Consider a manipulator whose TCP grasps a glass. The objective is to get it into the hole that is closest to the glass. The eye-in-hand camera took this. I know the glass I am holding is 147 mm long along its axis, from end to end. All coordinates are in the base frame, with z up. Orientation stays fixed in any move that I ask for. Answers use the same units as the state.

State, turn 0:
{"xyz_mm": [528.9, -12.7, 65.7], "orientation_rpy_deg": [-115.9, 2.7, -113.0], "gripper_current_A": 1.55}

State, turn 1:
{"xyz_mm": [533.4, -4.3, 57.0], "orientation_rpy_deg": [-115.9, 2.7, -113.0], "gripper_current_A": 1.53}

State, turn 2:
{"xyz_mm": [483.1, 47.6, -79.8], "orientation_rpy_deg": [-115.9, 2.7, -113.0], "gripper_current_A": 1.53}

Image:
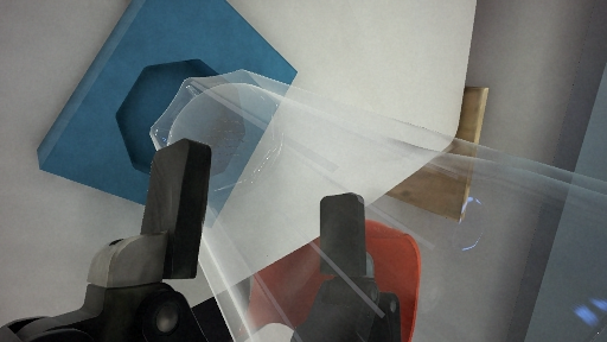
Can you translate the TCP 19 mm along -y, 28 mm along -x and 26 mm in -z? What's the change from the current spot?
[-28.0, -19.0, -26.0]

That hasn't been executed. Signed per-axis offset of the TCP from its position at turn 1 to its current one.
[-50.3, 51.9, -136.8]
